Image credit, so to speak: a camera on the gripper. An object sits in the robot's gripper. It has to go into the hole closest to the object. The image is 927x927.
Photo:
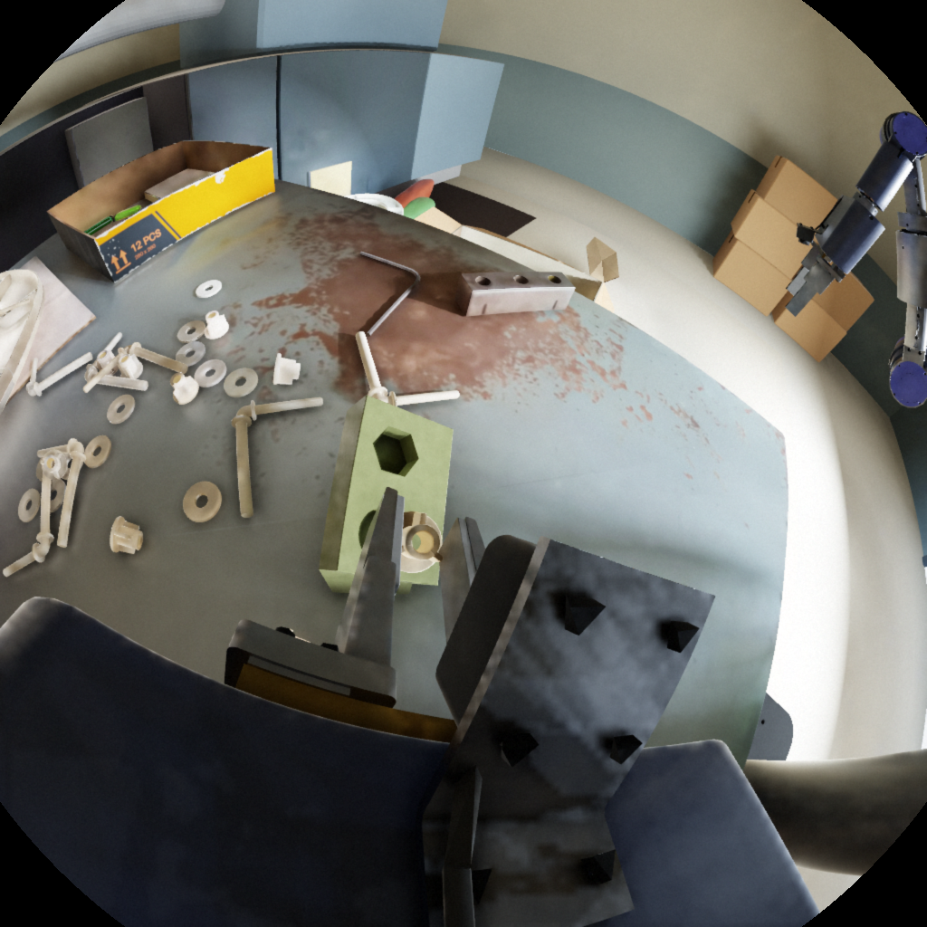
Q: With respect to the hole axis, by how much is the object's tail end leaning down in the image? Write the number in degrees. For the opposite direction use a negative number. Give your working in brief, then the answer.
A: Leading end at (411, 542)
10 mm back along its center line: (417, 542)
If it were straight, that would be at (425, 540)
The difference has a component of 0.3 px down in the image
At about 2.71 px/mm, that's 0.3 / 2.71 = 0.1 mm
Its tail end leans asin(0.1 / 10) = 1° that way, so its leading end points up in the image
Final answer: 1
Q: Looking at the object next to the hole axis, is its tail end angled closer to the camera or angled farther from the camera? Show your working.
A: If it were straight, the object would be seen about 32° from end-on
It's seen about 13° from end-on
Its tail end leans 32 - 13 = 19° closer to the camera, so its leading end points farther from the camera
Final answer: Closer
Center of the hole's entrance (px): (384, 536)
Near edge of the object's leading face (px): (381, 545)
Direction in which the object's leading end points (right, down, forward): [-0.34, 0.19, 0.92]
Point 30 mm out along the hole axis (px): (422, 531)
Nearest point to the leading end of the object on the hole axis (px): (410, 533)
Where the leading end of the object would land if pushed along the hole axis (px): (385, 544)
